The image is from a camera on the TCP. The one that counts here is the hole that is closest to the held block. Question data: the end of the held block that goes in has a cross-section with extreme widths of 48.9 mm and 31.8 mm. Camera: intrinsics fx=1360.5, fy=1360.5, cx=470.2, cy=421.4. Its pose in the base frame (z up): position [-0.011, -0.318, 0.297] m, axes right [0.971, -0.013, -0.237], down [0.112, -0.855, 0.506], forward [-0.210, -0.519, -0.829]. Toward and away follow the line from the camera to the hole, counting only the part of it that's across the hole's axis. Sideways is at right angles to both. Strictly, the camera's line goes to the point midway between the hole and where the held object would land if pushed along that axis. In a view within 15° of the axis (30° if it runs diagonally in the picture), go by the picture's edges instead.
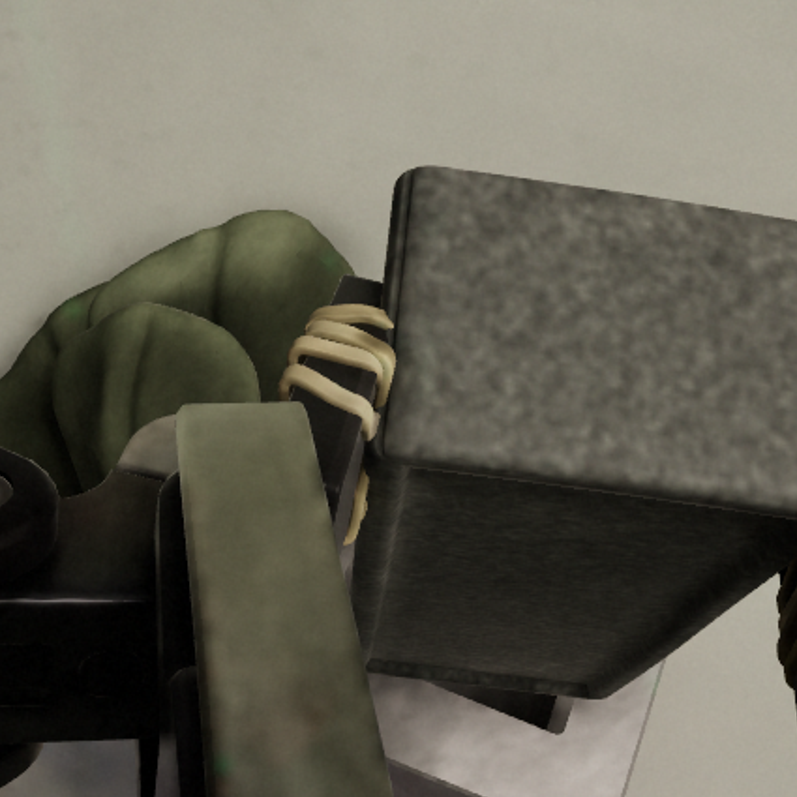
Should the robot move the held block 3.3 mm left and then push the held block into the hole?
Not yet. Swing the held block's tail end 10.0° to the far side, pivoting on its leading end. Twist it 15.5° clockwise, as seen from its tail end. Then make that move, and push it straight in.
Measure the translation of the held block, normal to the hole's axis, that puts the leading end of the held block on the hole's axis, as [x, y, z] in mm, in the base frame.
[-3.2, 1.1, -0.2]
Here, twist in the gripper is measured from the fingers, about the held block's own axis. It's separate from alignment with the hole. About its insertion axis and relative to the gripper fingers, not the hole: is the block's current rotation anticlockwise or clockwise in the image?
anticlockwise
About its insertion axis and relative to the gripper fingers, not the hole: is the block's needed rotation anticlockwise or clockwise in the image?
clockwise
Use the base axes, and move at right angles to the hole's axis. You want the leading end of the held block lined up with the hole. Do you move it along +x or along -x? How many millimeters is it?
-x, 3.2 mm
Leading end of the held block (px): x=481, y=601
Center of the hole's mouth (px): x=462, y=602
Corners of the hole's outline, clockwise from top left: x=369, y=477, x=615, y=575, x=561, y=737, x=298, y=630
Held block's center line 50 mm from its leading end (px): x=519, y=530
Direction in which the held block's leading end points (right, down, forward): [-0.10, 0.34, 0.94]
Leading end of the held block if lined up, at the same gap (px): x=465, y=594
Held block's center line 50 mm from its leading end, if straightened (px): x=532, y=478
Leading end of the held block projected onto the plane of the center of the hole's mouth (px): x=478, y=609
